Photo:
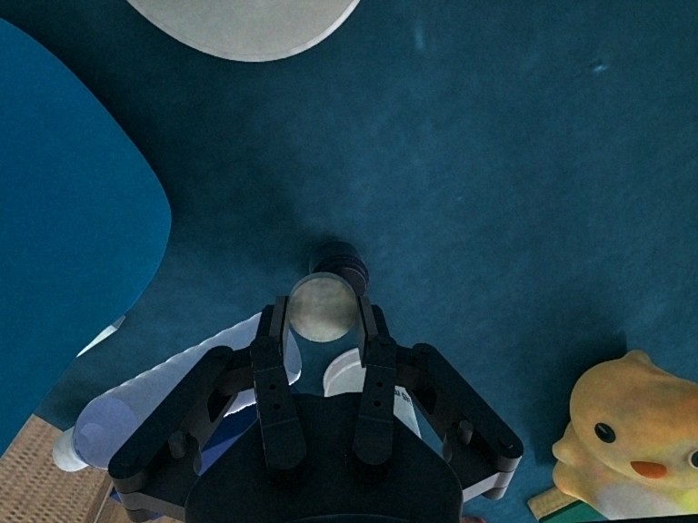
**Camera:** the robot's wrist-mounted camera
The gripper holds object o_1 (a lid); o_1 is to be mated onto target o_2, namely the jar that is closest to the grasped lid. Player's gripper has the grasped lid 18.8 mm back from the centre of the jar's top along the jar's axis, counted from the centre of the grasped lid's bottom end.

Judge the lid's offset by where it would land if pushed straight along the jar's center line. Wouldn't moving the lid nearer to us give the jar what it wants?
No

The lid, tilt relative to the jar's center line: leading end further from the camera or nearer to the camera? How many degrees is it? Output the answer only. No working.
further, 12.2°

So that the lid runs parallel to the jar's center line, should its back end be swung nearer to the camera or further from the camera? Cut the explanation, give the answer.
further

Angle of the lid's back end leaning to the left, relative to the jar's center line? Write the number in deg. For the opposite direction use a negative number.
2.0

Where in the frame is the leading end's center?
[322, 303]

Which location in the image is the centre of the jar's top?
[342, 289]

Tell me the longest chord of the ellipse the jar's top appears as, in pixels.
52 px

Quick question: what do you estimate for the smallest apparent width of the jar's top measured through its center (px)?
44 px

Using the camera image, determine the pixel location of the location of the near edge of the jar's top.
[337, 266]

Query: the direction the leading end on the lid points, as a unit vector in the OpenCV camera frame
[-0.09, -0.27, 0.96]

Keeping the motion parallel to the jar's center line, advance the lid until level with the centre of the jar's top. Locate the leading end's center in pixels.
[319, 287]
